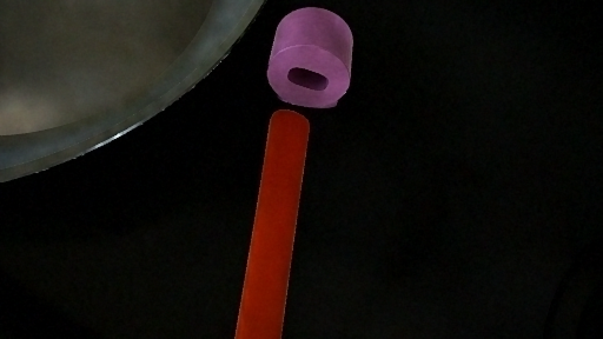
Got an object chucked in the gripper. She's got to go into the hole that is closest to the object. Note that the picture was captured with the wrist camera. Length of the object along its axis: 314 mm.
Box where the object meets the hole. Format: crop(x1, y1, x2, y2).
crop(180, 20, 410, 250)
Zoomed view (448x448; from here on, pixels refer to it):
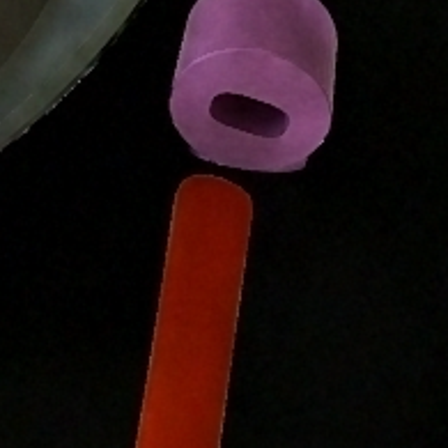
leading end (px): (216, 183)
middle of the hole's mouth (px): (249, 115)
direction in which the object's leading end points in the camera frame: [0.10, -0.85, 0.52]
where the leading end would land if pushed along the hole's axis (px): (225, 134)
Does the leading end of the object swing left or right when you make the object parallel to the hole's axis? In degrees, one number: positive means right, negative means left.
1.0
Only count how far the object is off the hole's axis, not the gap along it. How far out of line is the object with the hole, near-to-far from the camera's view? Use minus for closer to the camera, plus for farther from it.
+7 mm
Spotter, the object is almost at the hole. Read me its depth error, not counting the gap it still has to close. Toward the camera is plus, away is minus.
-7 mm
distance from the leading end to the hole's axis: 8 mm
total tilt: 1.3°
